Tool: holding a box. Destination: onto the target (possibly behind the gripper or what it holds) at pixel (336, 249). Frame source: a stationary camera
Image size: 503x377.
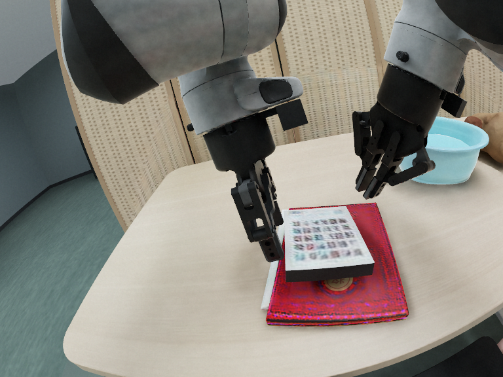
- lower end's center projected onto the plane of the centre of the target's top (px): (322, 251)
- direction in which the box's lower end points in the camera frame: [0.11, 0.94, 0.33]
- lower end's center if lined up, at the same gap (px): (336, 241)

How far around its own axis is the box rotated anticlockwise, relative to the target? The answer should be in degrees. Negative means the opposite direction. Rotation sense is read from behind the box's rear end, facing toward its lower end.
9

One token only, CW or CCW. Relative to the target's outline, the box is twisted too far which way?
CCW

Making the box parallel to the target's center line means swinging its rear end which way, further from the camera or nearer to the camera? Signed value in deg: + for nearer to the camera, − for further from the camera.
9
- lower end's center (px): (322, 243)

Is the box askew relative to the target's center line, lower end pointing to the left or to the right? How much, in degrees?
left, 4 degrees

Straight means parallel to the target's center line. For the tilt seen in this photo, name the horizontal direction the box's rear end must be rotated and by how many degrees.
Left, 4°
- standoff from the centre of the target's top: 15 mm
